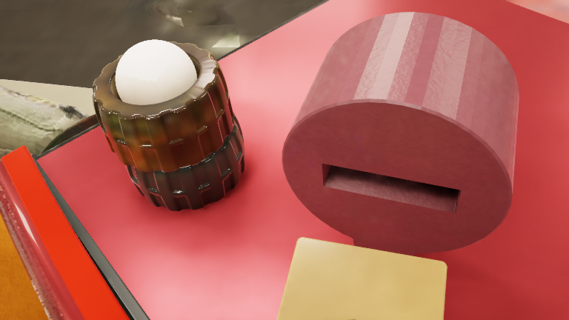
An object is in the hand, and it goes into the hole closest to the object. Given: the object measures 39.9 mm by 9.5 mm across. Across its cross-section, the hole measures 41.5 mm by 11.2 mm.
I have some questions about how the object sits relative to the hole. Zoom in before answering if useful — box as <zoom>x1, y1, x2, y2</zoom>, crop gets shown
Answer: <zoom>250, 40, 530, 320</zoom>
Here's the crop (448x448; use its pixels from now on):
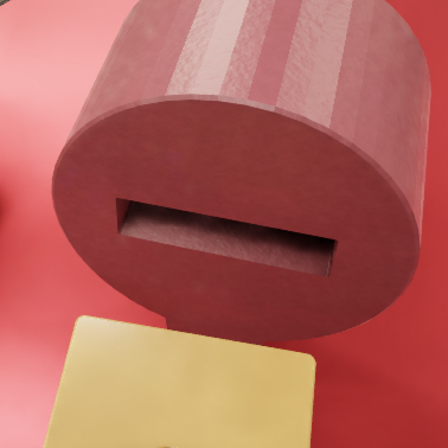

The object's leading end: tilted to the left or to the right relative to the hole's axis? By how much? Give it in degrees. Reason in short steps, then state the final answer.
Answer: Leading end at (192, 345)
10 mm back along its center line: (183, 399)
If it were straight, that would be at (178, 395)
The difference has a component of 5.7 px to the right
At about 6.22 px/mm, that's 5.7 / 6.22 = 0.9 mm
Its back end leans asin(0.9 / 10) = 5° that way, so its leading end points to the left
Final answer: left, 5°

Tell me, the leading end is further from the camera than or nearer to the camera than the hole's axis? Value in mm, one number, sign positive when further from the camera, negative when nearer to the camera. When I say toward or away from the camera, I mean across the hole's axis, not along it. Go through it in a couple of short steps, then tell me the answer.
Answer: Leading end at (192, 345), hole at (221, 236)
Gap along the axis ≈ 24.9 mm
Pushed straight in, it lands at (221, 236)
Its miss has a component of 0.6 px nearer to the camera
Scale that way ≈ 3.28 px/mm
Offset = 0.6 / 3.28 = 0.2 mm
Final answer: -0.2

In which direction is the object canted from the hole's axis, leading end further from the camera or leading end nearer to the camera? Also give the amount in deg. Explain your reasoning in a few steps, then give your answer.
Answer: Leading end at (192, 345)
10 mm back along its center line: (183, 399)
If it were straight, that would be at (178, 395)
The difference has a component of 2.9 px further from the camera
At about 2.85 px/mm, that's 2.9 / 2.85 = 1.0 mm
Its back end leans asin(1.0 / 10) = 6° that way, so its leading end points nearer to the camera
Final answer: nearer, 6°
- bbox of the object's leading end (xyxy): [77, 312, 316, 377]
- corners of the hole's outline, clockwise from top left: (115, 197), (338, 240), (329, 277), (118, 234)
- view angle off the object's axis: 65°
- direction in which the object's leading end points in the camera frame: [0.24, -0.80, 0.55]
